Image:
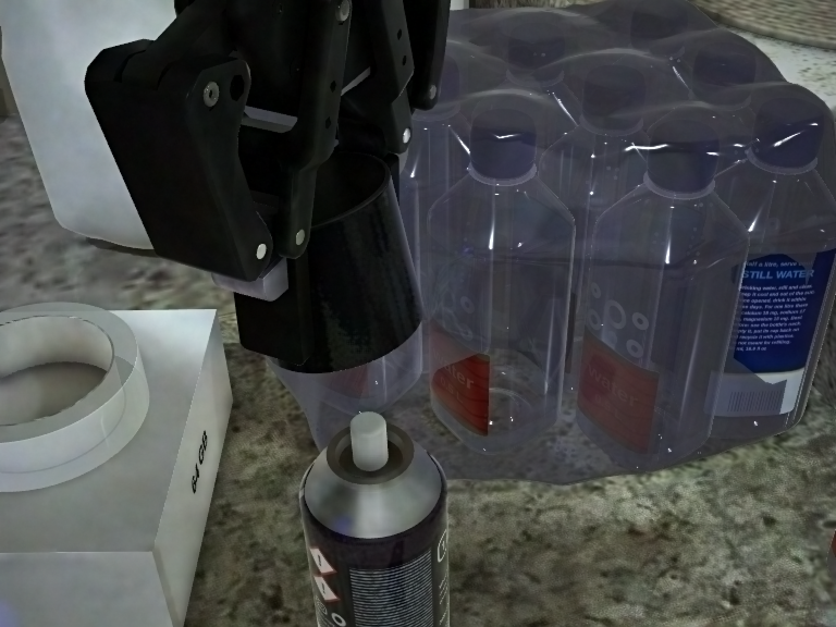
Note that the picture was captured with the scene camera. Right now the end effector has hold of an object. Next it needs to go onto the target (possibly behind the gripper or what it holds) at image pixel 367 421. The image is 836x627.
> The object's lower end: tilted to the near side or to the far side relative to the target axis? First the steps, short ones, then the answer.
Lower end at (342, 324)
30 mm back along its center line: (318, 241)
If it were straight, that would be at (336, 244)
The difference has a component of 6.2 px to the far side
At about 1.85 px/mm, that's 6.2 / 1.85 = 3.4 mm
Its back end leans asin(3.4 / 30) = 7° that way, so its lower end points to the near side
So: Near side

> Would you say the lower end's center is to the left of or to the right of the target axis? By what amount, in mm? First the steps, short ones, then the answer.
Lower end at (342, 324), target at (367, 421)
Gap along the axis ≈ 37.1 mm
Pushed straight on, it lands at (350, 410)
Its miss has a component of 16.6 px left
Scale that way ≈ 3.0 px/mm
Offset = 16.6 / 3.0 = 5.5 mm
So: 5.5 mm left

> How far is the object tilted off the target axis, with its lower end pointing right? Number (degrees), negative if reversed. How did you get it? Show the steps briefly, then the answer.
Lower end at (342, 324)
30 mm back along its center line: (318, 241)
If it were straight, that would be at (336, 244)
The difference has a component of 16.9 px left
At about 3.37 px/mm, that's 16.9 / 3.37 = 5.0 mm
Its back end leans asin(5.0 / 30) = 10° that way, so its lower end points right
So: 10

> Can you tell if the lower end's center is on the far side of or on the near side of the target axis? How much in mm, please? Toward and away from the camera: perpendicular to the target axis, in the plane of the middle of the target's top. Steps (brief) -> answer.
Lower end at (342, 324), target at (367, 421)
Gap along the axis ≈ 37.1 mm
Pushed straight on, it lands at (350, 410)
Its miss has a component of 12.5 px to the far side
Scale that way ≈ 2.05 px/mm
Offset = 12.5 / 2.05 = 6.1 mm
So: 6.1 mm to the far side

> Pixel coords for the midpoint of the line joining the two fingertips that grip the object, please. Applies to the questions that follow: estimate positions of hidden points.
(324, 305)

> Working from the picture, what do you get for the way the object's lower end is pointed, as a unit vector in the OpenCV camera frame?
[0.20, 0.83, 0.52]

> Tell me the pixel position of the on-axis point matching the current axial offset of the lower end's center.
(361, 334)
